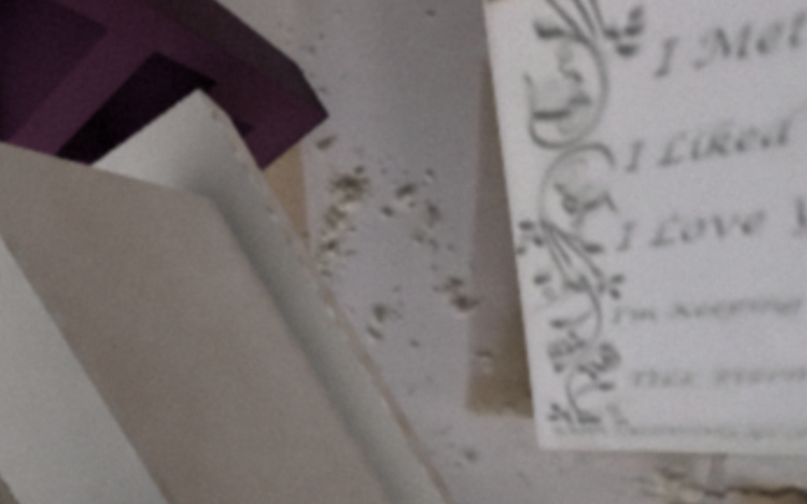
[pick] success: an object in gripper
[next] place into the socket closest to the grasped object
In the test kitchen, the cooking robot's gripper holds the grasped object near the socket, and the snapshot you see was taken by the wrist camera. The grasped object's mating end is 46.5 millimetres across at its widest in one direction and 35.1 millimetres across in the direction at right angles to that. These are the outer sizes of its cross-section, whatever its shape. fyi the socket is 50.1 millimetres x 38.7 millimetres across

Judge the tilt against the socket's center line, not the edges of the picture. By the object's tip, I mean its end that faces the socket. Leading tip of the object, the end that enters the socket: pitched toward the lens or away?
Toward the lens

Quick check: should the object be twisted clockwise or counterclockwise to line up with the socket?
counterclockwise

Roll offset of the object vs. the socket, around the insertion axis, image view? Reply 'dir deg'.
cw 12
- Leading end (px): [158, 140]
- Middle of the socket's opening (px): [138, 118]
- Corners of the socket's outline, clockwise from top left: [154, 50], [218, 82], [126, 168], [51, 157]
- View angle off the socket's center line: 62 degrees
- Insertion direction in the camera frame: [-0.52, -0.85, 0.05]
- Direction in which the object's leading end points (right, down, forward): [-0.51, -0.86, -0.06]
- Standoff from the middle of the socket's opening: 9.9 mm
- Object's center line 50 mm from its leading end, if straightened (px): [233, 264]
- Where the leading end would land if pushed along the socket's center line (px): [143, 116]
